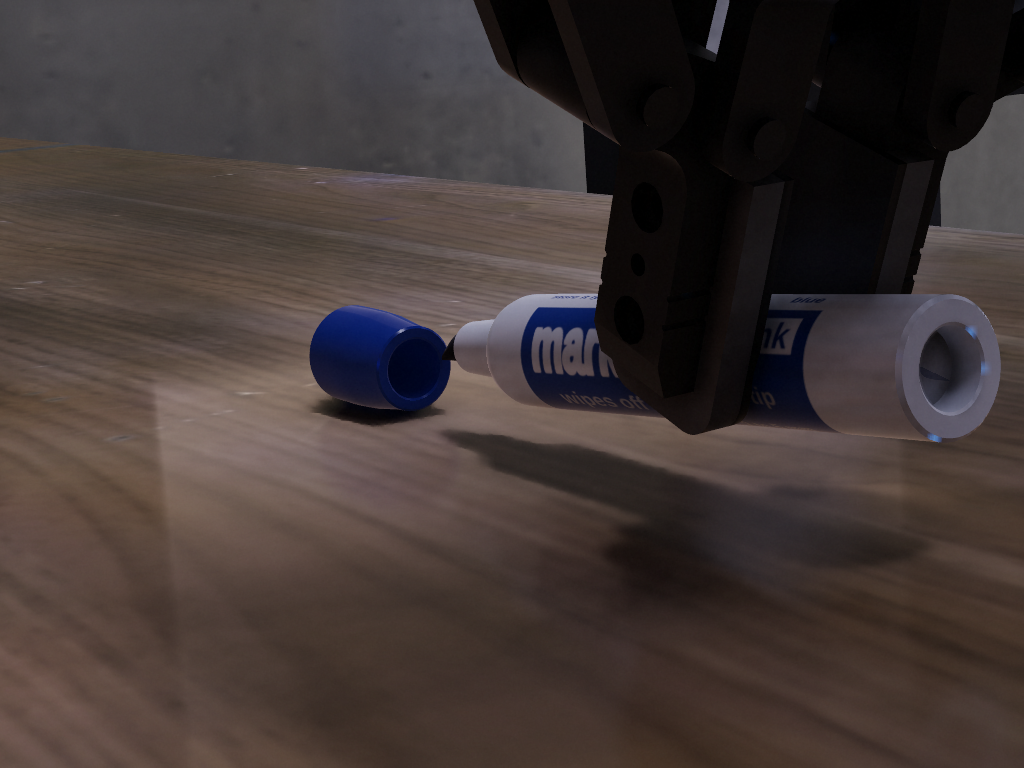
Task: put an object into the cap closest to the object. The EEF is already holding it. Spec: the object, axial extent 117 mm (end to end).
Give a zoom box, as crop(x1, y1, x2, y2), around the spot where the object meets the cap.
crop(370, 270, 580, 480)
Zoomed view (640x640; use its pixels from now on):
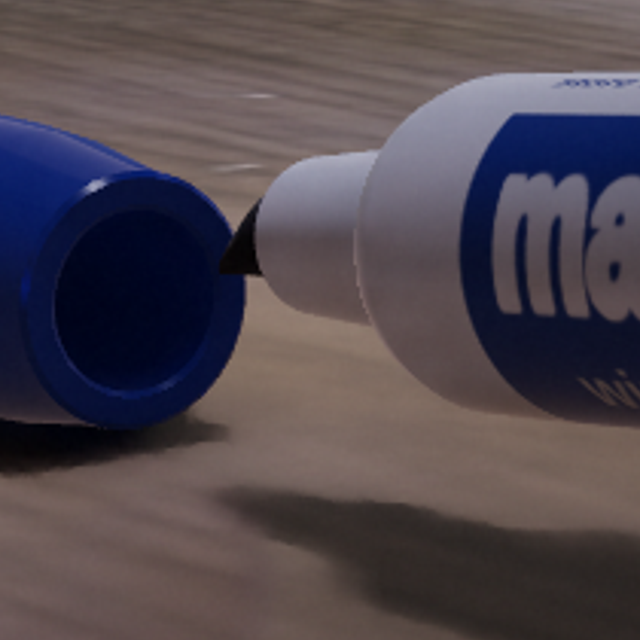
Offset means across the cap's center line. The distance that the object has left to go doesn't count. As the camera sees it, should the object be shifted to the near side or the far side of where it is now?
the far side
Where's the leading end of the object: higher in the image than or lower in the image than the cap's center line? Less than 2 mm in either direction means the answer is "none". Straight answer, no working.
Higher
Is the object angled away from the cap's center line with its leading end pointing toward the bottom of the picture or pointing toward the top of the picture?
Down
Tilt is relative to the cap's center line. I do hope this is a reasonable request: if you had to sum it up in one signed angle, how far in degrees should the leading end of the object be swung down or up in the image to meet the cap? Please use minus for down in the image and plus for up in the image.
+5°
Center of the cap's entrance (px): [137, 301]
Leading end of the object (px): [229, 247]
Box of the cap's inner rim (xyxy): [57, 211, 215, 391]
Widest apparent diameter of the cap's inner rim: 183 px
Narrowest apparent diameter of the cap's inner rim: 155 px
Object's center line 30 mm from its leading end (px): [529, 261]
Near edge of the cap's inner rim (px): [59, 283]
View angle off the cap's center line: 31 degrees
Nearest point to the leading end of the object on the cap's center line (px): [237, 326]
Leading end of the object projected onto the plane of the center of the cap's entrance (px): [128, 223]
